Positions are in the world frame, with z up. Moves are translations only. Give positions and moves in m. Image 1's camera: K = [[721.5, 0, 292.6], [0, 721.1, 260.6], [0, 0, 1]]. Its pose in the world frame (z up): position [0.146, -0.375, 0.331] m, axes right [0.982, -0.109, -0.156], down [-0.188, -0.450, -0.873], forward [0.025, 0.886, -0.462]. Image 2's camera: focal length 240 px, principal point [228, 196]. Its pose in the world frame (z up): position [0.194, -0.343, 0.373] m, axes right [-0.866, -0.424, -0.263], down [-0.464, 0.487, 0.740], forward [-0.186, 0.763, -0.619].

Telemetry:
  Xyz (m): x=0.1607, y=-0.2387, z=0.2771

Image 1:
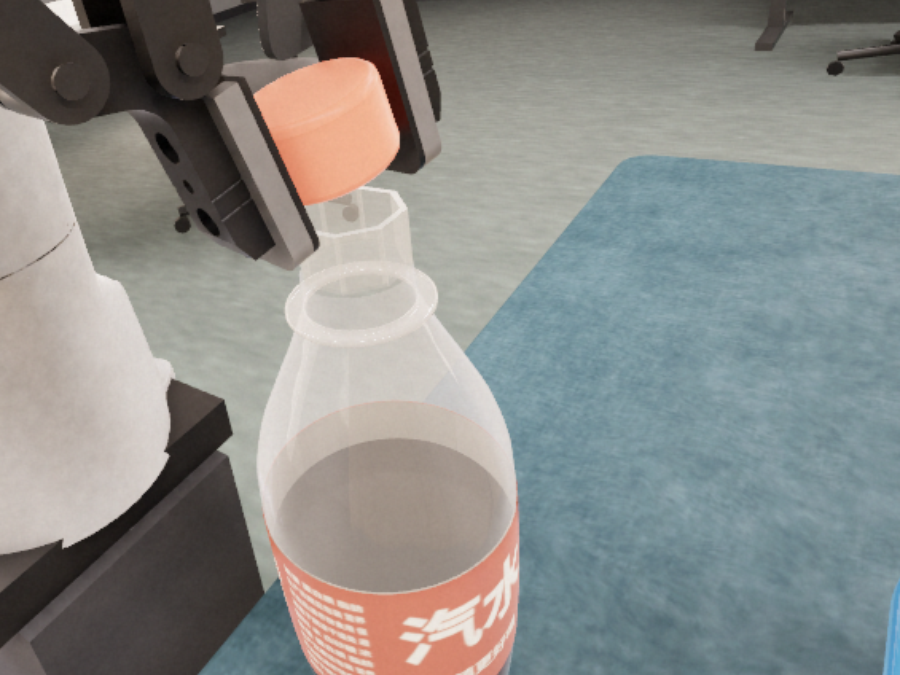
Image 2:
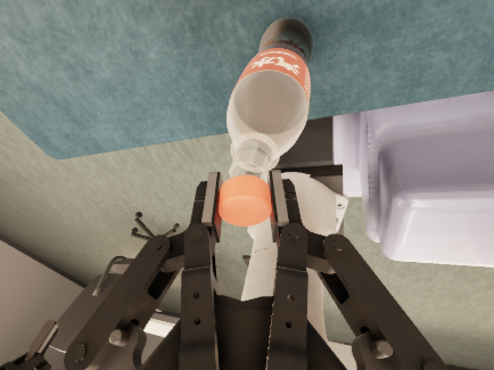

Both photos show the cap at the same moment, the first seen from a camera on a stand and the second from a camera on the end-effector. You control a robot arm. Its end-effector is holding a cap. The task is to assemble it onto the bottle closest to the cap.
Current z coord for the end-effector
0.2771 m

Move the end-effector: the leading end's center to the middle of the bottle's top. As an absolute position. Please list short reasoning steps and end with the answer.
Now at x=0.1607, y=-0.2387, z=0.2771
Move by x=0.0017, y=-0.0031, z=-0.0085
x: 0.1607 + 0.0017 = 0.1624
y: -0.2387 - 0.0031 = -0.2418
z: 0.2771 - 0.0085 = 0.2686
Final answer: x=0.1624, y=-0.2418, z=0.2686
